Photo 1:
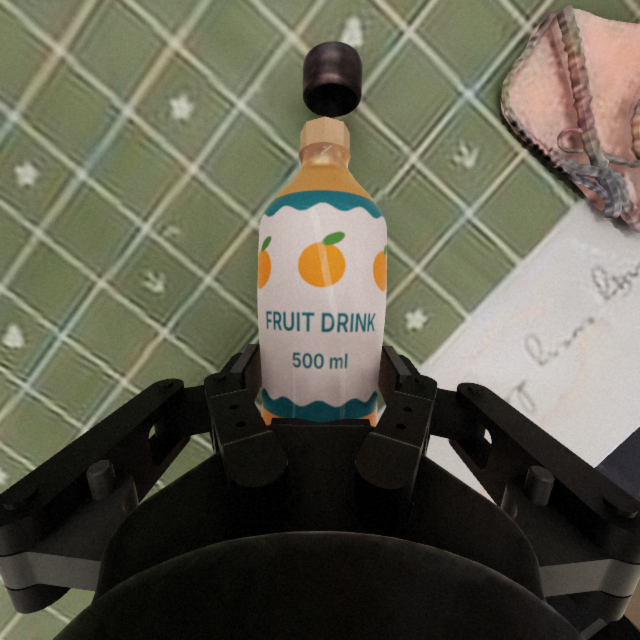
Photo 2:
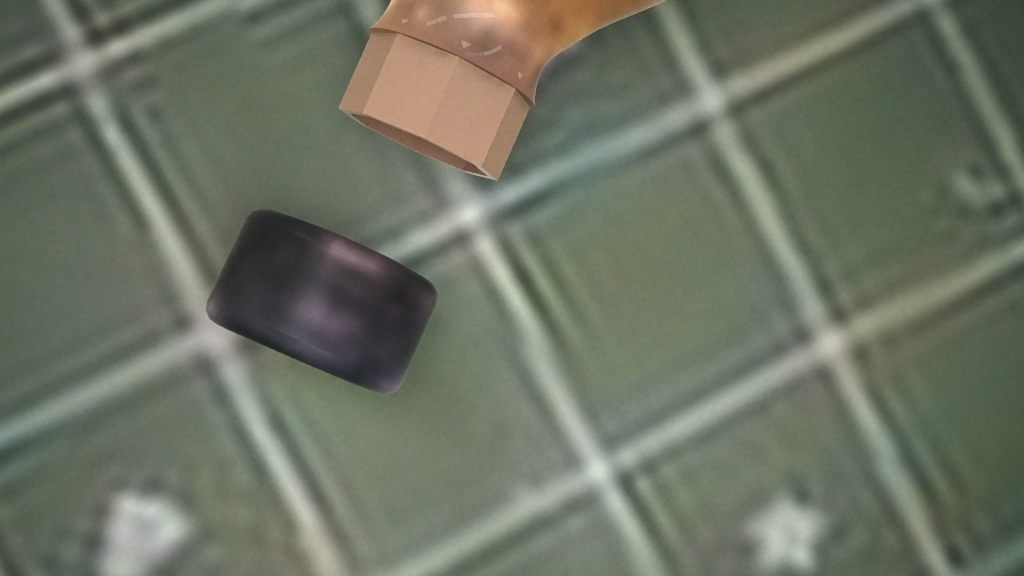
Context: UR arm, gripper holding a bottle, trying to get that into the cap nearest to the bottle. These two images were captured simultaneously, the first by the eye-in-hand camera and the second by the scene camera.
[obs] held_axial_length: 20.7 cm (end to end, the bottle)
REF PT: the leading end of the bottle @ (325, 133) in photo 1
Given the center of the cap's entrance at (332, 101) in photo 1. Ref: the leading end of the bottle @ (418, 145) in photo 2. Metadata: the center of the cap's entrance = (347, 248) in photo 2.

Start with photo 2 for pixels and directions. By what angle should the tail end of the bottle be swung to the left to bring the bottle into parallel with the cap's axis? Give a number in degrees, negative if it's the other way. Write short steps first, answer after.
Leading end at (418, 145)
10 mm back along its center line: (447, 81)
If it were straight, that would be at (446, 82)
The difference has a component of 0.1 px to the right
At about 7.03 px/mm, that's 0.1 / 7.03 = 0.0 mm
Its tail end leans asin(0.0 / 10) = 0° that way
Answer: 0

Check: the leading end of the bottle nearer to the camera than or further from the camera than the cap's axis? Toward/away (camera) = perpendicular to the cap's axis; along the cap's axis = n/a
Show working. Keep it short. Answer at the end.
Photo 2: leading end at (418, 145), cap at (347, 248)
Photo 1: leading end at (325, 133), cap at (332, 101)
Let g be the gap along the axis, d the offset away from photo 2's camera, and s the offset to the right in photo 2
s ≈ 3.3 mm
In photo 2 it looks 17.5 mm out along the axis: 1.0 g - 0.09 d = 17.5
In photo 1 it looks 12.5 mm out along the axis: 0.87 g + 0.5 d - 0.01 s = 12.5
Solving: g = 17.1 mm, d = -4.7 mm
Answer: nearer

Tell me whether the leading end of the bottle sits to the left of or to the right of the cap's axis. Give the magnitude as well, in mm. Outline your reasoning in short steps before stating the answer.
Leading end at (418, 145), cap at (347, 248)
Gap along the axis ≈ 17.2 mm
Pushed straight in, it lands at (369, 255)
Its miss has a component of 23.2 px to the right
Scale that way ≈ 7.06 px/mm
Offset = 23.2 / 7.06 = 3.3 mm
Answer: right, 3.3 mm

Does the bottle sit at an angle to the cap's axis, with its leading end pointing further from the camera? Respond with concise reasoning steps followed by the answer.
Leading end at (418, 145)
10 mm back along its center line: (447, 81)
If it were straight, that would be at (446, 82)
The difference has a component of 1.6 px nearer to the camera
At about 1.7 px/mm, that's 1.6 / 1.7 = 0.9 mm
Its tail end leans asin(0.9 / 10) = 5° that way, so its leading end points further from the camera
Answer: yes
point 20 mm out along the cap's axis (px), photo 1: (331, 143)
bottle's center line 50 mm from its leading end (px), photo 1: (322, 234)
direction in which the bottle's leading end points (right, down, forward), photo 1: [0.02, -1.00, -0.04]
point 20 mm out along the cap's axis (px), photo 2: (402, 124)
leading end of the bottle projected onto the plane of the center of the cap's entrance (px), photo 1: (325, 95)

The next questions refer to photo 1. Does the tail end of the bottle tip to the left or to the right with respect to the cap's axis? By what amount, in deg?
0 degrees
